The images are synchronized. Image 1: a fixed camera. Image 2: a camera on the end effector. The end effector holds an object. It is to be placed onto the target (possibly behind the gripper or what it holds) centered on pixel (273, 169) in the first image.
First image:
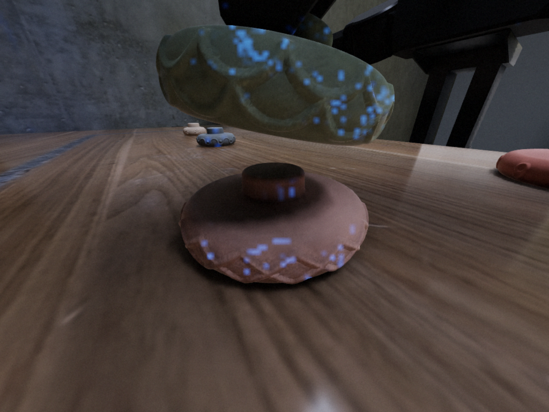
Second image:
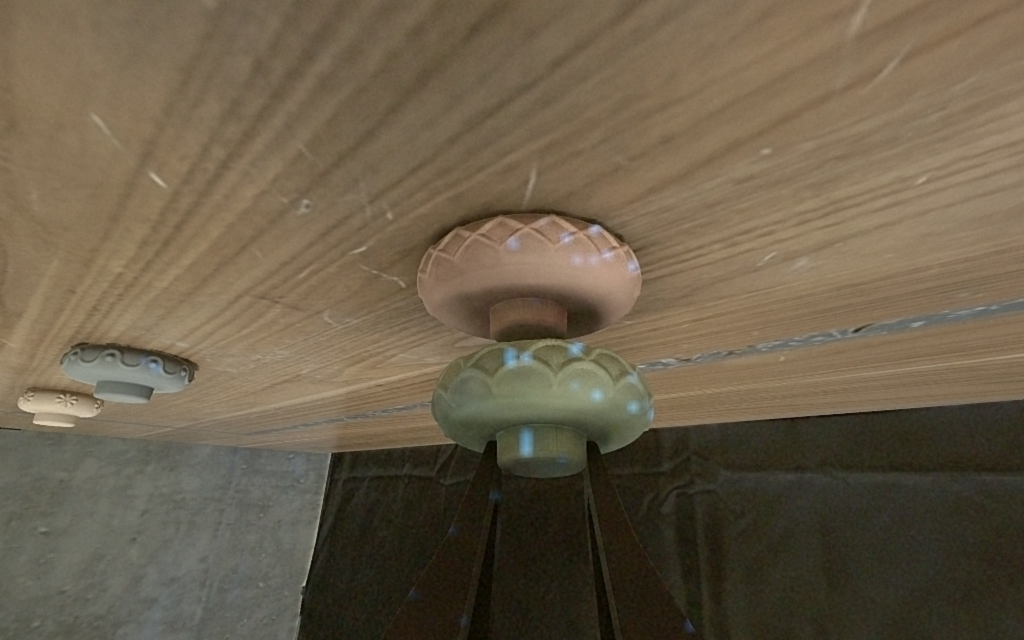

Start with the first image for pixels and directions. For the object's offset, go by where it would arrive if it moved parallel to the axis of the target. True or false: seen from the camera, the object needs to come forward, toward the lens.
False

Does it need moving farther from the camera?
Yes.

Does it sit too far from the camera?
No.

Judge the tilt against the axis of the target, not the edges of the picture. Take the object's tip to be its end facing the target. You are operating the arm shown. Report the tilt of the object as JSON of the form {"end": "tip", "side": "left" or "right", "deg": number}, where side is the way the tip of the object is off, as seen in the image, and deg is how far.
{"end": "tip", "side": "left", "deg": 11}
